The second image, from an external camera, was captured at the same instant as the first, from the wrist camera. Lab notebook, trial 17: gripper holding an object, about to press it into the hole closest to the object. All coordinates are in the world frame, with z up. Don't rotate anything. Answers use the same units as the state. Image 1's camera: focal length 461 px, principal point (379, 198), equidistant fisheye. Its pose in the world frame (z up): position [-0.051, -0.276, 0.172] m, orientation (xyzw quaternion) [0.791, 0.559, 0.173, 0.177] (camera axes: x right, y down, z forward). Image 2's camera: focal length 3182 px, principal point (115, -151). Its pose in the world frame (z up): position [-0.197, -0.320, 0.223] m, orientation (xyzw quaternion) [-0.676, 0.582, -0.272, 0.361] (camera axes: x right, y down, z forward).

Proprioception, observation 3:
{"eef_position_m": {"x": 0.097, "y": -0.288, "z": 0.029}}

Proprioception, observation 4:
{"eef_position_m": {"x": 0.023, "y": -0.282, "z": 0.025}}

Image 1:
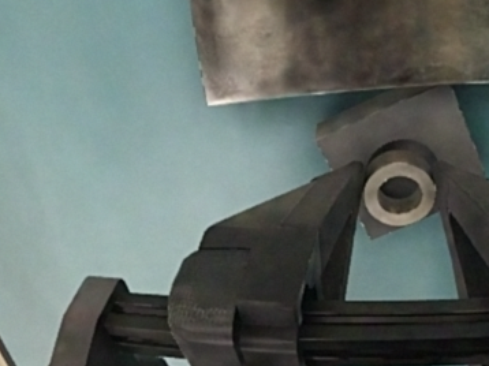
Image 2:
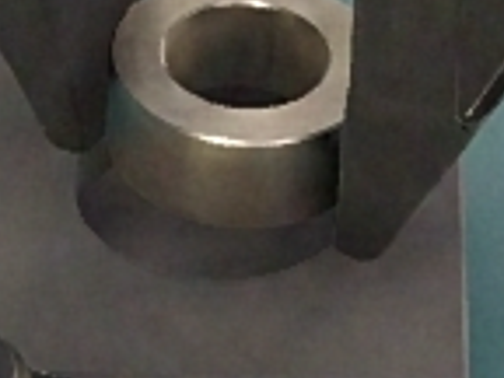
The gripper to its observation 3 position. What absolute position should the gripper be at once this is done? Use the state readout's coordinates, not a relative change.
{"x": 0.097, "y": -0.288, "z": 0.029}
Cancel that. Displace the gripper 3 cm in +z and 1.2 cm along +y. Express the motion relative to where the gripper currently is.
{"x": 0.000, "y": 0.012, "z": 0.030}
